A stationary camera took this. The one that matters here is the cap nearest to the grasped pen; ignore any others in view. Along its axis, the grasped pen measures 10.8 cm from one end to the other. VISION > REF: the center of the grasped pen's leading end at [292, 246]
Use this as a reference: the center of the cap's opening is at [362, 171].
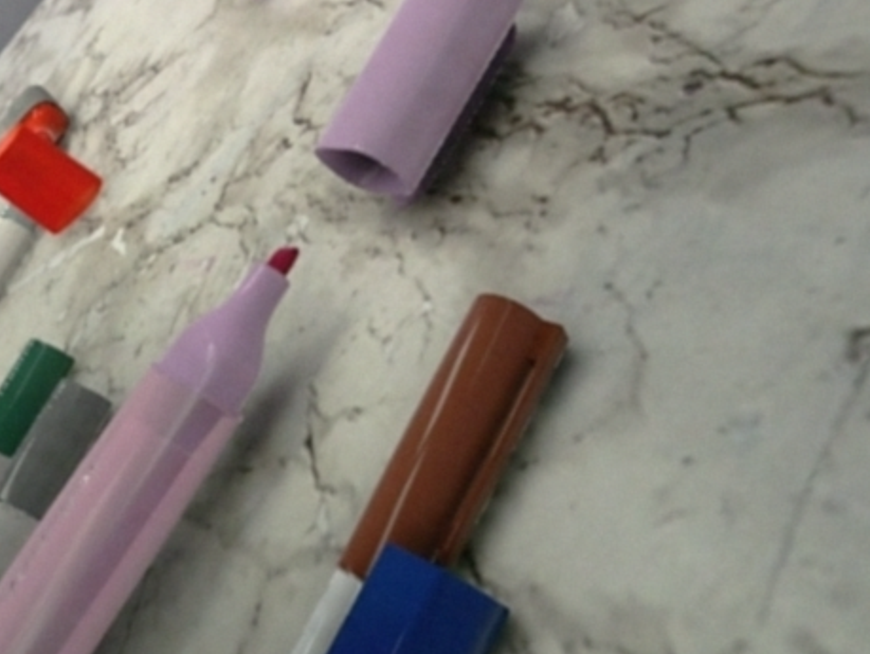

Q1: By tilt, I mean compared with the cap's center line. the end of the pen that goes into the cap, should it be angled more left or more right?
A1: left
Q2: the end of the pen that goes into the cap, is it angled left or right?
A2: right
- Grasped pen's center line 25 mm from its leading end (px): [215, 363]
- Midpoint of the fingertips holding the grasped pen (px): [23, 641]
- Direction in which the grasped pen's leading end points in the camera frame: [0.53, -0.84, 0.14]
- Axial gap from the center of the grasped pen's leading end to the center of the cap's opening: 17.5 mm
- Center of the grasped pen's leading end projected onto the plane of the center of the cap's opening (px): [341, 164]
